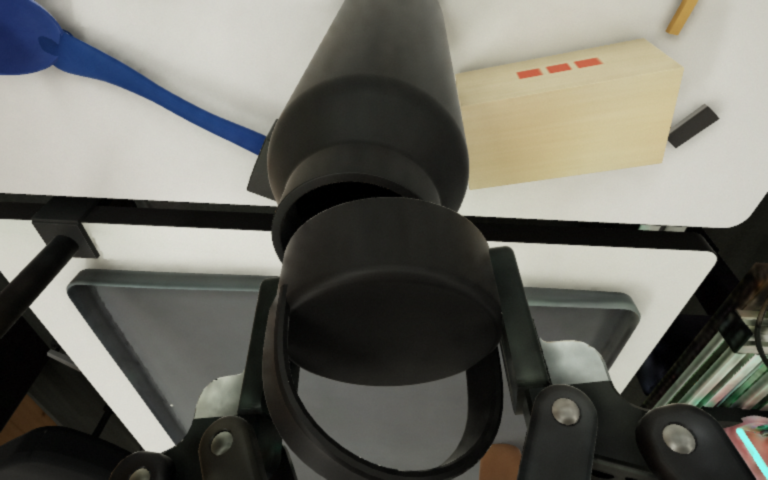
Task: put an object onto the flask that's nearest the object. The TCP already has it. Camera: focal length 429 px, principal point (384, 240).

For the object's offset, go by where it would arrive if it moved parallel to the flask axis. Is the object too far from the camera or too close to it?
Too far from the camera, by 2 mm.

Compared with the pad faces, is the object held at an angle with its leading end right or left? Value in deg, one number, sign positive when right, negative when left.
0

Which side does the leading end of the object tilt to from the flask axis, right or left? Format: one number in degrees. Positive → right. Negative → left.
-4

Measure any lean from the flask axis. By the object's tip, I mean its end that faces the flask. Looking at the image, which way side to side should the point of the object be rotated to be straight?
Right

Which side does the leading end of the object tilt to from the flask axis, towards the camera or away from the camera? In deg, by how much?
8° towards

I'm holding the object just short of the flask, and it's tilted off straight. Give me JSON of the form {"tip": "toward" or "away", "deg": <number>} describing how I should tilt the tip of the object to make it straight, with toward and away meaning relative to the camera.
{"tip": "away", "deg": 8}
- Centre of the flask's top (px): (356, 246)
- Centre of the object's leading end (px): (387, 269)
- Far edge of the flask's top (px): (352, 302)
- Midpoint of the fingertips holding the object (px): (388, 269)
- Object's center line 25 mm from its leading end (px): (389, 348)
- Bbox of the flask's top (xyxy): [272, 172, 443, 302]
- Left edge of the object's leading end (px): (284, 265)
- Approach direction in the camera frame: [0.05, -0.65, 0.75]
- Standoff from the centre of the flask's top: 7 mm
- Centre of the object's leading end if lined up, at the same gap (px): (354, 261)
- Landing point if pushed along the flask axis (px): (388, 254)
